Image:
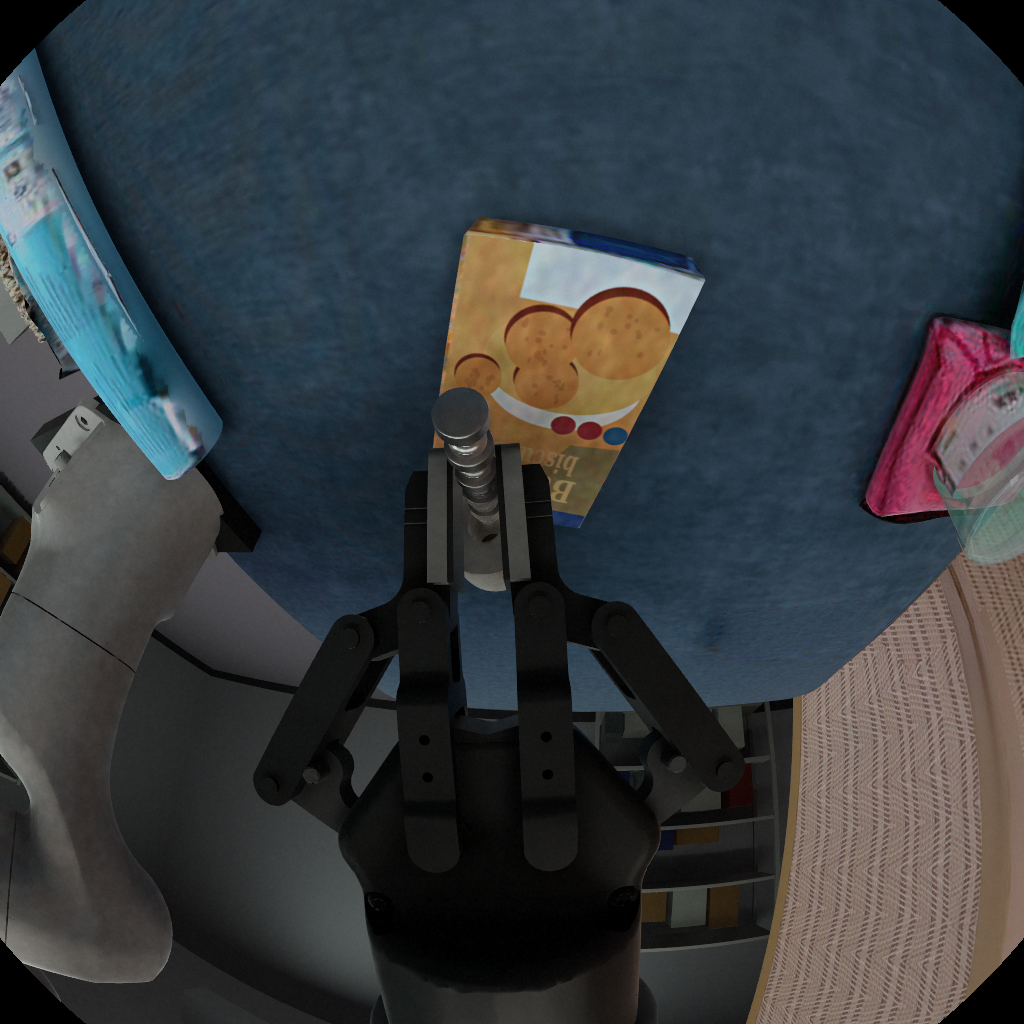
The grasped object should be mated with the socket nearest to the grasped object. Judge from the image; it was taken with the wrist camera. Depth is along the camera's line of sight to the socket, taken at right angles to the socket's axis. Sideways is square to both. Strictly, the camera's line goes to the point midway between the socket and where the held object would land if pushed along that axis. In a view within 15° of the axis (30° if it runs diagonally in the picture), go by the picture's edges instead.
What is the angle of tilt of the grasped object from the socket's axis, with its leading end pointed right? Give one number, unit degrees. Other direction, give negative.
-1
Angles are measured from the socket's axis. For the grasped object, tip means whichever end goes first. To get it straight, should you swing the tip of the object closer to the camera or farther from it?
closer
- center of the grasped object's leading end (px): (488,512)
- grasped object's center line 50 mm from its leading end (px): (474,465)
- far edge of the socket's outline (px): (478,510)
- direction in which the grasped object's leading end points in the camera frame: [0.02, 0.25, 0.97]
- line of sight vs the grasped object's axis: 15°
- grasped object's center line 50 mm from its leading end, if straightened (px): (466,456)
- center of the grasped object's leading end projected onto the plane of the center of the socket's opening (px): (492,523)
